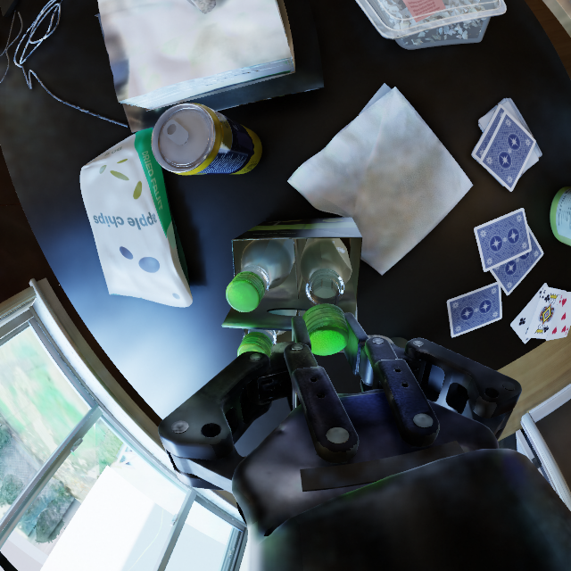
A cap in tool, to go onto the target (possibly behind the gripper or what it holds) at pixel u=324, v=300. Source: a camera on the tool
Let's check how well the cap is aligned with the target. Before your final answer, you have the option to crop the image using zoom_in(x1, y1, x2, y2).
zoom_in(260, 250, 360, 350)
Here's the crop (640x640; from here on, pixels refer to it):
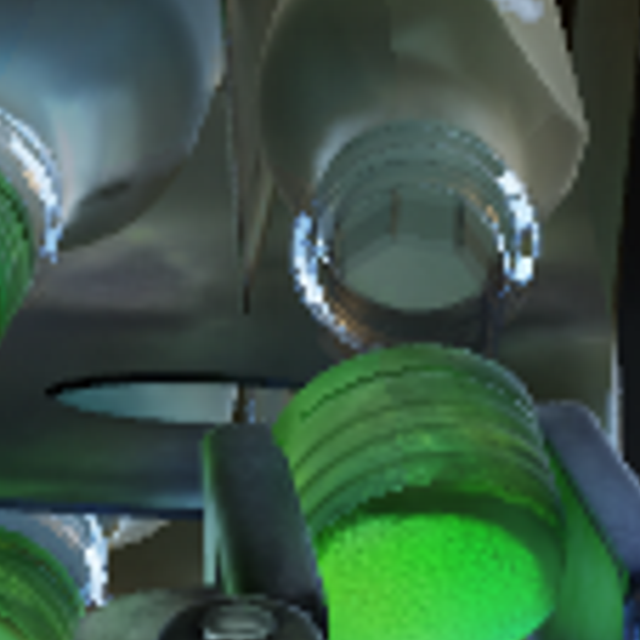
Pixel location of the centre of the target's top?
[411, 321]
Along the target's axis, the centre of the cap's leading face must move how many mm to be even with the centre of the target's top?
26.9 mm
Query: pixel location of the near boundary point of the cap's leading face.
[415, 341]
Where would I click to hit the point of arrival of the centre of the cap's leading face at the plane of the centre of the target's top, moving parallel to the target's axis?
[408, 326]
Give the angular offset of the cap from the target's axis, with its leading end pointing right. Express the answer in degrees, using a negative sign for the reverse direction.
-11.7
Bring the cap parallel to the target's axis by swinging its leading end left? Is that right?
no
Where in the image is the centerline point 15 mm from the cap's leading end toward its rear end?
[428, 567]
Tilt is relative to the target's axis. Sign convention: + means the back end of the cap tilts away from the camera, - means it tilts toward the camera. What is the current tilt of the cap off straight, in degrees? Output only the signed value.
+15.2
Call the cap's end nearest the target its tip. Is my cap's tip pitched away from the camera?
No.
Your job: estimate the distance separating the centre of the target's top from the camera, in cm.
19.1 cm
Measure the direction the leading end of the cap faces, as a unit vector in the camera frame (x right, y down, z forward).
[-0.06, -0.60, 0.80]
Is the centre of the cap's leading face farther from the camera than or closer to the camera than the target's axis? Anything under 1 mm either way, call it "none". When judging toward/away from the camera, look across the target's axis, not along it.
none
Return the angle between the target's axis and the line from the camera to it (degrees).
24.5°
